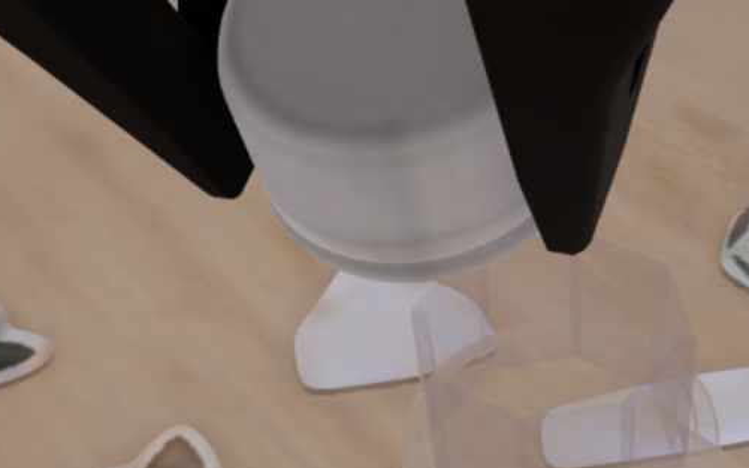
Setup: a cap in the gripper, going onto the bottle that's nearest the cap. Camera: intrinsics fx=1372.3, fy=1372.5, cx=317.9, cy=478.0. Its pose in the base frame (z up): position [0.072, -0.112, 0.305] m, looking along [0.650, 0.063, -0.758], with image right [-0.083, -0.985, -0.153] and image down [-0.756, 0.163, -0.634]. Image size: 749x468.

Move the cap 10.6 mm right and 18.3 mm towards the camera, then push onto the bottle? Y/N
No. Tilt the cap's rear end 4° right and 13° away from the camera, pivoting on its lower end. Then make that move, and slide it straight on.
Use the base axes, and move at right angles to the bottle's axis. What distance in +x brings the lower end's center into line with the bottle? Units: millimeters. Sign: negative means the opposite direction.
-19.3
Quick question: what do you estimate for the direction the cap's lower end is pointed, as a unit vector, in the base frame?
[0.22, -0.10, -0.97]
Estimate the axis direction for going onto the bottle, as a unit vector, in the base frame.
[0.00, 0.00, -1.00]
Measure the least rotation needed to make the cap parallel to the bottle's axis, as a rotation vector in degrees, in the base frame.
[6, 13, 0]
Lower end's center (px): (427, 161)
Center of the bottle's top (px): (549, 323)
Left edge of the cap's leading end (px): (276, 184)
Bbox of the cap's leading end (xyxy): [277, 41, 584, 290]
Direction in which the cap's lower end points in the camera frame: [0.23, 0.43, 0.87]
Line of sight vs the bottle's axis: 46°
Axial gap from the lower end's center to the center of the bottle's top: 6.4 mm
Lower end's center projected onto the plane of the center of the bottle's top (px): (432, 210)
